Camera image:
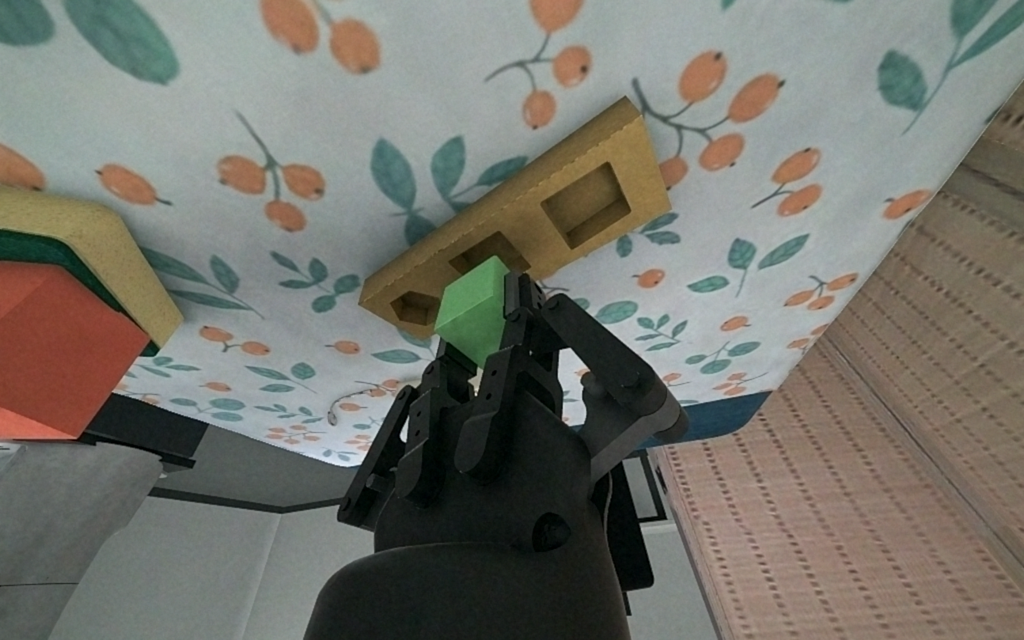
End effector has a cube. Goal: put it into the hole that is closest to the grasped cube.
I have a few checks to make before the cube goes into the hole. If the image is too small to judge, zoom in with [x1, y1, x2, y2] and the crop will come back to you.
[360, 150, 590, 380]
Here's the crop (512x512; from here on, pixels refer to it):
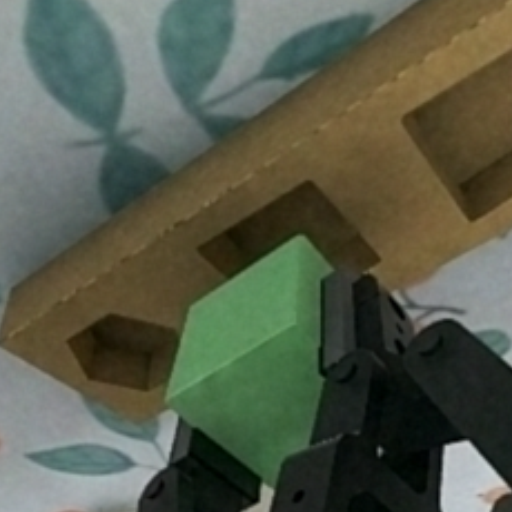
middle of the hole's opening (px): (293, 259)
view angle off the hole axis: 42°
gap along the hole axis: 20.7 mm
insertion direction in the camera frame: [-0.08, -0.78, 0.62]
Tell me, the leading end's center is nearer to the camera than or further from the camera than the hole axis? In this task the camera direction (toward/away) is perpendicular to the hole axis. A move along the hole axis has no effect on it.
further
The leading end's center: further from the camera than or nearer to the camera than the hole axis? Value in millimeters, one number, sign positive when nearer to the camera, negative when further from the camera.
-2.4
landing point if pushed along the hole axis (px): (286, 265)
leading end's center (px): (289, 319)
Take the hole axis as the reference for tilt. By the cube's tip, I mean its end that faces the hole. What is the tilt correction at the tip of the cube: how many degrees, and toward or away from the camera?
12° toward the camera
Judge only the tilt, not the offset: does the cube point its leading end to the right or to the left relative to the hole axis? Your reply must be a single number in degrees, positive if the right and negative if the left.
+4
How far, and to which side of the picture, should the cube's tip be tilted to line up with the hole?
4° to the left
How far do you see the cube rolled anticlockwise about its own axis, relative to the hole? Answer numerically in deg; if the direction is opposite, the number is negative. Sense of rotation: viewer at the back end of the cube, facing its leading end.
+2
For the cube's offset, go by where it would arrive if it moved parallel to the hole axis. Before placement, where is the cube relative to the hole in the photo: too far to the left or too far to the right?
It's too far to the left.
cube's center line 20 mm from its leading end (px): (285, 367)
